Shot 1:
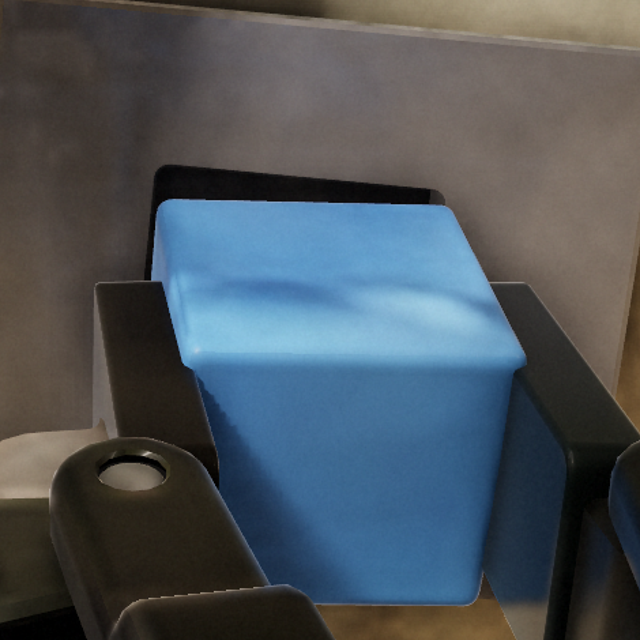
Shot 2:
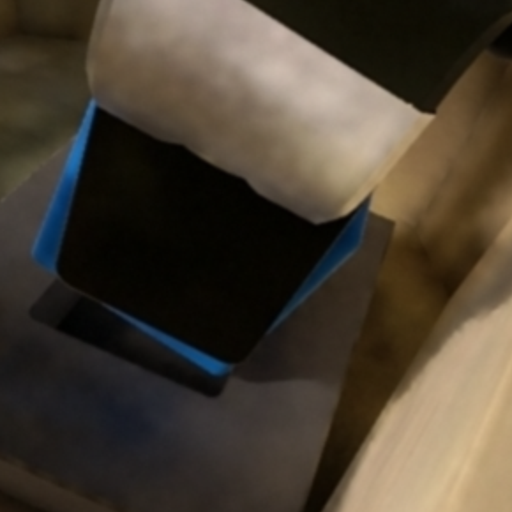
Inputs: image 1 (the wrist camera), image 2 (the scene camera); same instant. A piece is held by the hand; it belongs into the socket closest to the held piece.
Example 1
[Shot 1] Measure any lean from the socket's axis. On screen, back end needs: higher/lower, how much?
Higher, 19°
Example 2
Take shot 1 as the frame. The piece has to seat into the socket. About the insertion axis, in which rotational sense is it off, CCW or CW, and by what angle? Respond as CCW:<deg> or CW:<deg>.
CCW:2
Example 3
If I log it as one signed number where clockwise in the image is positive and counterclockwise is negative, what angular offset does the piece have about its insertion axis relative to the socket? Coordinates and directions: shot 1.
-2°
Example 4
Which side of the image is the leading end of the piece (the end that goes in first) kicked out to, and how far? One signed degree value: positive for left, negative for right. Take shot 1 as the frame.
5°
